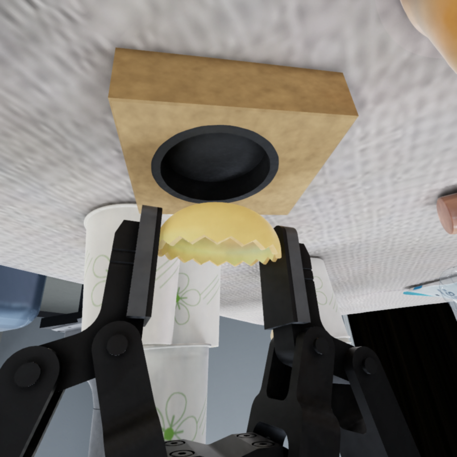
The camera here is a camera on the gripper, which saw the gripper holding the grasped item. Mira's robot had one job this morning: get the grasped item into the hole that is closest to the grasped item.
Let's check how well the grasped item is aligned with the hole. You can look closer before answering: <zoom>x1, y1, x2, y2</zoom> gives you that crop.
<zoom>100, 60, 290, 250</zoom>
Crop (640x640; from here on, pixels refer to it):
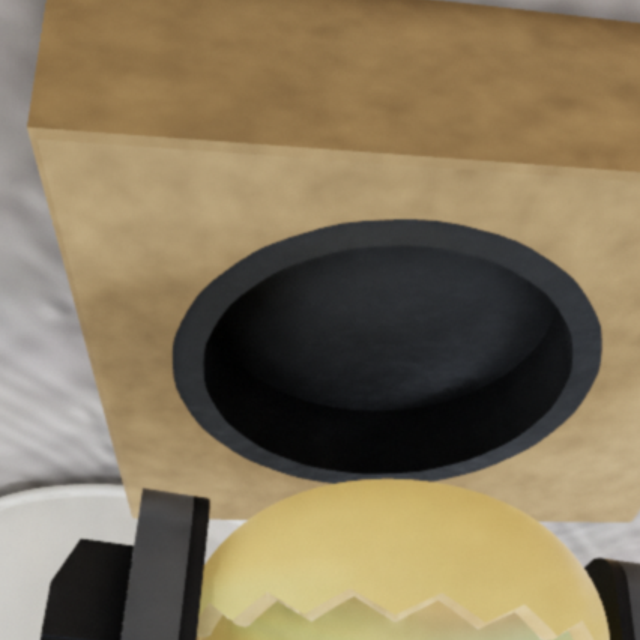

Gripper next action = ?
Tilt the grasped item's rear end 6.8° right and 9.2° closer to the camera, pivoting on its leading end. Move the grasped item 0.7 mm left. Then guide it straight in.

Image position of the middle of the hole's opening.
[390, 379]

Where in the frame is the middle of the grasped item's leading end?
[404, 508]

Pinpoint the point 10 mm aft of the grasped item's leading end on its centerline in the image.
[400, 590]

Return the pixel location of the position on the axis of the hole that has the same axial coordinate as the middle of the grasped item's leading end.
[399, 510]
